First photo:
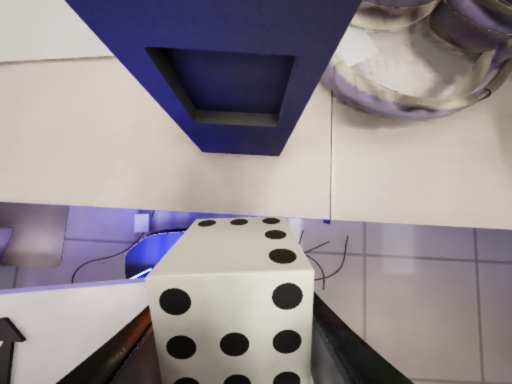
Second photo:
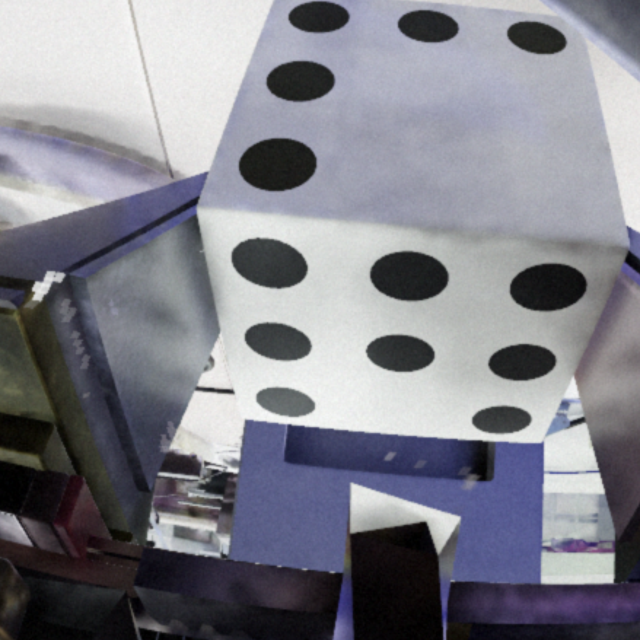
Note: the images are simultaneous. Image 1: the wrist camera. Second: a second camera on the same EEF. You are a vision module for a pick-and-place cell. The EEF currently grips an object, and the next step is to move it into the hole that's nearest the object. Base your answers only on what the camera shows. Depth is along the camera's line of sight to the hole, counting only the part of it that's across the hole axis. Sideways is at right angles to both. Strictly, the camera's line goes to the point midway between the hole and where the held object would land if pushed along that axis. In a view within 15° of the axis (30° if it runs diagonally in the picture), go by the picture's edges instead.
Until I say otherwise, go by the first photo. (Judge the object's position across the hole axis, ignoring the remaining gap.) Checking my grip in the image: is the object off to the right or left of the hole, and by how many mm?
Right, 6.9 mm

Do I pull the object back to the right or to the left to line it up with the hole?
left

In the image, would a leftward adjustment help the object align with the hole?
Yes

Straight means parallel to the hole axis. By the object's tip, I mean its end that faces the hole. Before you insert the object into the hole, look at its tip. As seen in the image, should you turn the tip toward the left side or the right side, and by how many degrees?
The right side, 6 degrees

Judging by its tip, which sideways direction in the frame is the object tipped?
Left

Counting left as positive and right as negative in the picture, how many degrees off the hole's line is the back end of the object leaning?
-6°

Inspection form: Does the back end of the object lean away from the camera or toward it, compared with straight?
The back end leans 15° away from the camera.

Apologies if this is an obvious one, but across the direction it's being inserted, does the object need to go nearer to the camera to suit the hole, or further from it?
further
